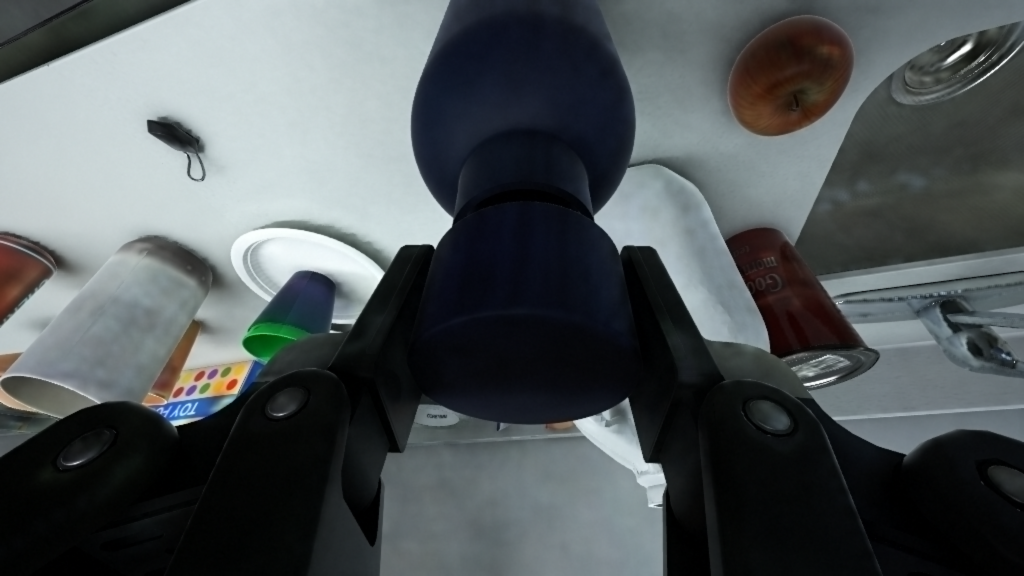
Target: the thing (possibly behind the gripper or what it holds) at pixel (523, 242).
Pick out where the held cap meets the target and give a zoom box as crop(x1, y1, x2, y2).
crop(290, 0, 700, 410)
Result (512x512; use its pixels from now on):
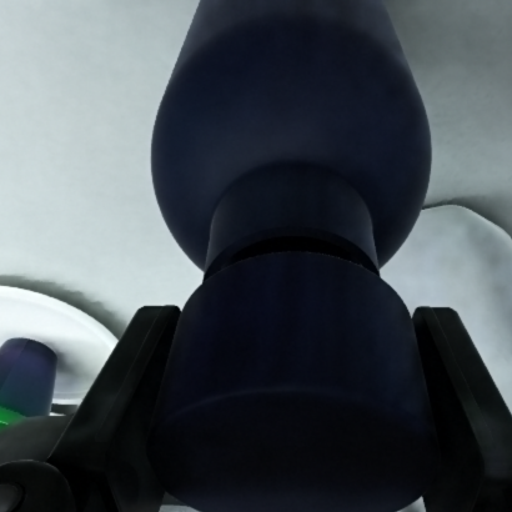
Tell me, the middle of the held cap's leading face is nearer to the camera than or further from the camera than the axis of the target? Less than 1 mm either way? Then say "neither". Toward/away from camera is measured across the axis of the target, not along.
nearer
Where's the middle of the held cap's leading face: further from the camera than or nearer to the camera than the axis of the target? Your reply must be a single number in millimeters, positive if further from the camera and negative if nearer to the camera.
-2
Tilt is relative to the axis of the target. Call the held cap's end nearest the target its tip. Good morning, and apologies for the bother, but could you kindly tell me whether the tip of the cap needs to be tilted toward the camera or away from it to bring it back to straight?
Toward
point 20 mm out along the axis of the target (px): (291,383)
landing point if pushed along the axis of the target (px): (293,296)
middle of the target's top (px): (291,302)
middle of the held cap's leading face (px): (293,346)
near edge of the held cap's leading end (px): (293,248)
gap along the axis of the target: 13 mm
